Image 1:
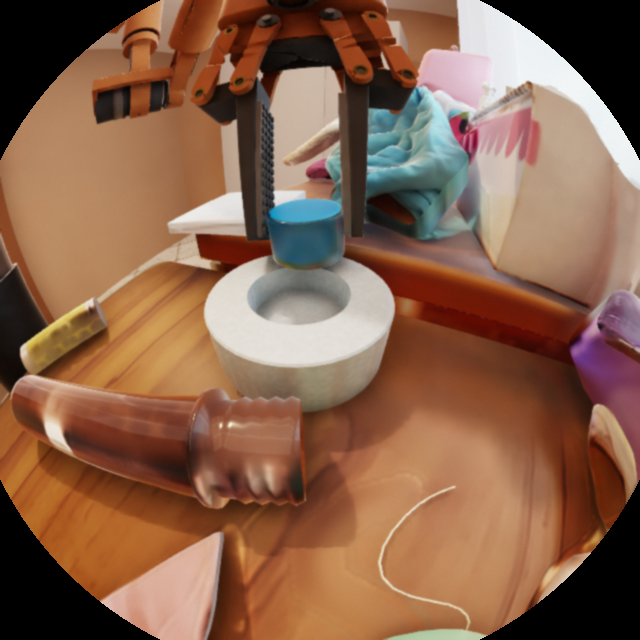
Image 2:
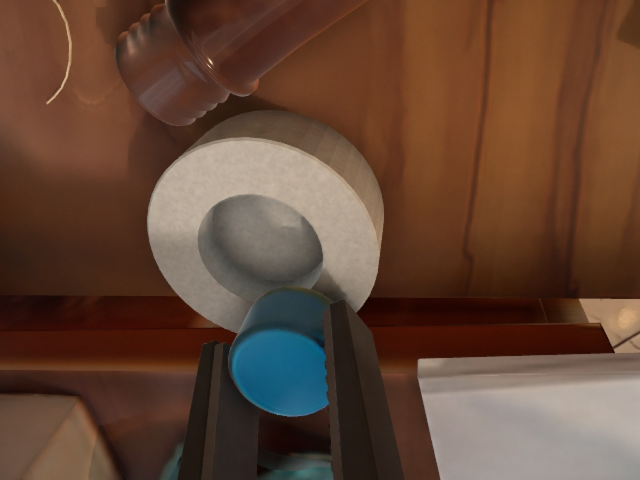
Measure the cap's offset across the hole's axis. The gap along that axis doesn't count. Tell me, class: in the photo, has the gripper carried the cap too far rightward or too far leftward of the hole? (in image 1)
It has carried it too far rightward.
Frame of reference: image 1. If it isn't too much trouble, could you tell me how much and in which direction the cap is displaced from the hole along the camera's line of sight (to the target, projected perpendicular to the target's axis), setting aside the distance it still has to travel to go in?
28 mm away from the camera
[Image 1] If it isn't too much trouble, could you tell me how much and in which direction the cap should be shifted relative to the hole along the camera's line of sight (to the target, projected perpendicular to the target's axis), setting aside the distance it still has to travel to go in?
28 mm toward the camera
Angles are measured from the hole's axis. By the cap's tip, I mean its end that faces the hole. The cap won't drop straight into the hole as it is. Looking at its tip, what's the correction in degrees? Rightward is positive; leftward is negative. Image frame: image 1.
-4°
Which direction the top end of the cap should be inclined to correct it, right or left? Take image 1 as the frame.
It should be inclined to the right.
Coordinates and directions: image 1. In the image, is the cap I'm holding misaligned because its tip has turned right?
Yes
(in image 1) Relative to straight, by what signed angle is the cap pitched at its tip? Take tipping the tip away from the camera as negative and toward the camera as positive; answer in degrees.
-5°
